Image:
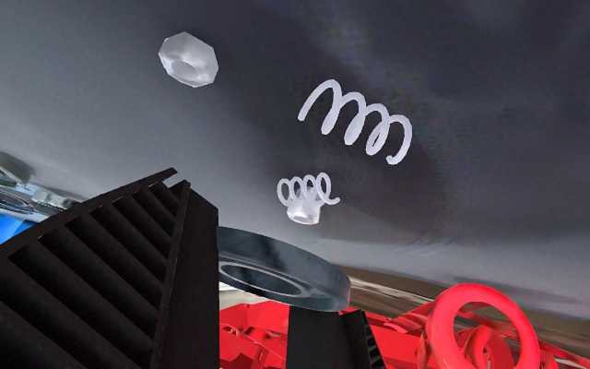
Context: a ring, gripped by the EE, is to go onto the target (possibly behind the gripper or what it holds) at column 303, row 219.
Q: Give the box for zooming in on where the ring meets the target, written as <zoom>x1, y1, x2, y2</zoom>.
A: <zoom>140, 99, 410, 369</zoom>
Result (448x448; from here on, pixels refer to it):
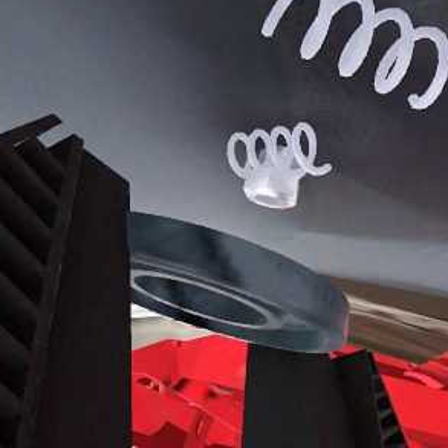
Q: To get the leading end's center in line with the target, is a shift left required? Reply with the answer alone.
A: No
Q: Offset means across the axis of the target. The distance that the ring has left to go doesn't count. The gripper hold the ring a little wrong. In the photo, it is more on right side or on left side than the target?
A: Left side
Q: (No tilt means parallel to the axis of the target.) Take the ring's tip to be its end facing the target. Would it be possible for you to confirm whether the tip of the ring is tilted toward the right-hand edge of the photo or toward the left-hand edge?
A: It is tilted toward the right-hand edge.
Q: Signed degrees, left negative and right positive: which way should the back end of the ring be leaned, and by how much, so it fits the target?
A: +3.5°
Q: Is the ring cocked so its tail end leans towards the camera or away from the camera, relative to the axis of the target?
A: Towards
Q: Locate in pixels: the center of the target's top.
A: (270, 200)
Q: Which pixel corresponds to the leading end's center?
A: (210, 272)
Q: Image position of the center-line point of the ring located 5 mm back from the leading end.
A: (200, 301)
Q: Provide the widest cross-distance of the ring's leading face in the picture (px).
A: 289 px
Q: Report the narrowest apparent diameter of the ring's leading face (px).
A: 69 px
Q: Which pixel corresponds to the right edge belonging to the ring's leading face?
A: (346, 314)
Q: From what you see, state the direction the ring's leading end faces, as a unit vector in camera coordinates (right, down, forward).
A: [0.27, -0.85, 0.46]
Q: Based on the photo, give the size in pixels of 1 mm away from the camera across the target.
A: 1.6
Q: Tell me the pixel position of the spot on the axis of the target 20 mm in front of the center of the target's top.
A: (244, 315)
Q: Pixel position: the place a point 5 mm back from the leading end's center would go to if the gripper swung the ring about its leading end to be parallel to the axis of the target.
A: (202, 302)
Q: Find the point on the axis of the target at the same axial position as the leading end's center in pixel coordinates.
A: (251, 282)
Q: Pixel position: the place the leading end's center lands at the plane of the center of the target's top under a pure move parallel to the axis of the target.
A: (230, 190)
